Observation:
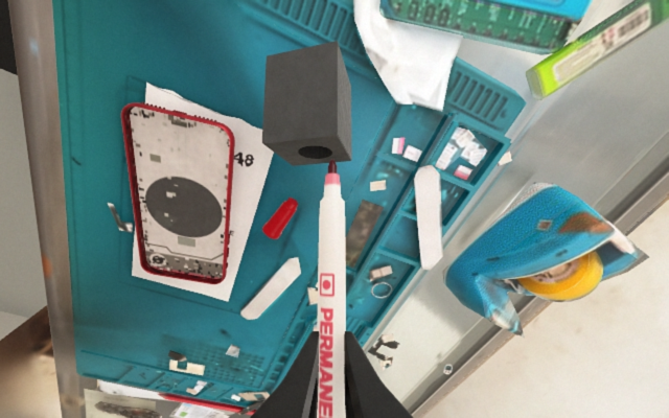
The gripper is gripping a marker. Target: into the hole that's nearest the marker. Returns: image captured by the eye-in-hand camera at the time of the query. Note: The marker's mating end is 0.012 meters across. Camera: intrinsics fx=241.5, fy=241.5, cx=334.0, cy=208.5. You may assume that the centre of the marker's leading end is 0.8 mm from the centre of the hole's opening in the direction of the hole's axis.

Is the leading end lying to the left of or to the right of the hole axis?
Right
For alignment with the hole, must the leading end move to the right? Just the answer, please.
No
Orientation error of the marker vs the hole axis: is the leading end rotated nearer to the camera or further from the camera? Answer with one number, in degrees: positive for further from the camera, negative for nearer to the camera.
4
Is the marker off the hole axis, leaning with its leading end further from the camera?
Yes
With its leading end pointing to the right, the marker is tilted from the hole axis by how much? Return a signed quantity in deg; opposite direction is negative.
0
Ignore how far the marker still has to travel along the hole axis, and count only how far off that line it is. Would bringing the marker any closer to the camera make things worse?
No
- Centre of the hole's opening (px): x=315, y=152
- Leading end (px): x=332, y=159
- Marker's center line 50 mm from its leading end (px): x=331, y=263
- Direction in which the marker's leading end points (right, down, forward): [0.00, -0.98, 0.22]
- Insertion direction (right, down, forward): [0.00, -0.99, 0.15]
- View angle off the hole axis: 68°
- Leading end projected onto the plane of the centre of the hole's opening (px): x=332, y=157
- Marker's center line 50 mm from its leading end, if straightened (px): x=332, y=262
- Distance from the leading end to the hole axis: 10.3 mm
